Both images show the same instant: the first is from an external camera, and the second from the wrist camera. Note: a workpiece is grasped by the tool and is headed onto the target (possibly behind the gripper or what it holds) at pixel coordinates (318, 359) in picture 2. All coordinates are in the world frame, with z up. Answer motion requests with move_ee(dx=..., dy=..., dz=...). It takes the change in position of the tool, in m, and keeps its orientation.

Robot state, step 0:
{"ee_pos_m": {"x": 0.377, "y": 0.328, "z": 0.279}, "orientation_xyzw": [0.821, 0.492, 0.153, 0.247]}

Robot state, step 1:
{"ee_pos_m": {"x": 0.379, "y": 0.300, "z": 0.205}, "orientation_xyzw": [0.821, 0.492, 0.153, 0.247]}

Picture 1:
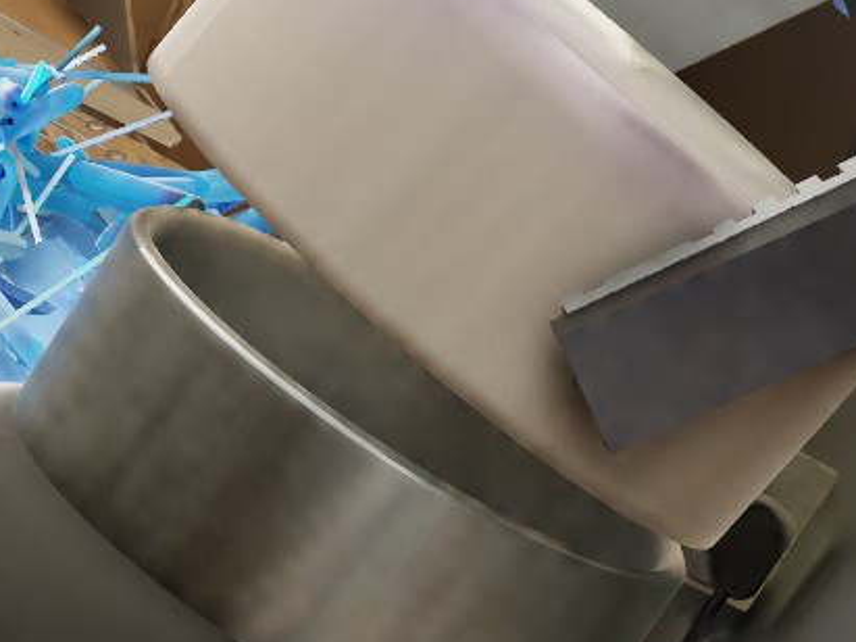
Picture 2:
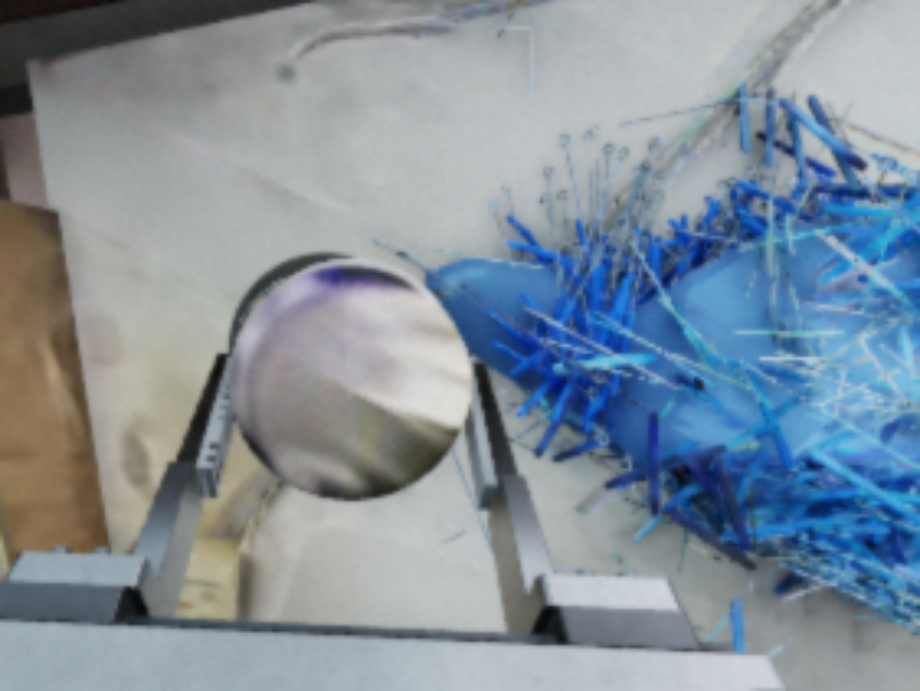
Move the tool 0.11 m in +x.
move_ee(dx=0.110, dy=0.000, dz=0.000)

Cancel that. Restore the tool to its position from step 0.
move_ee(dx=-0.002, dy=0.028, dz=0.074)
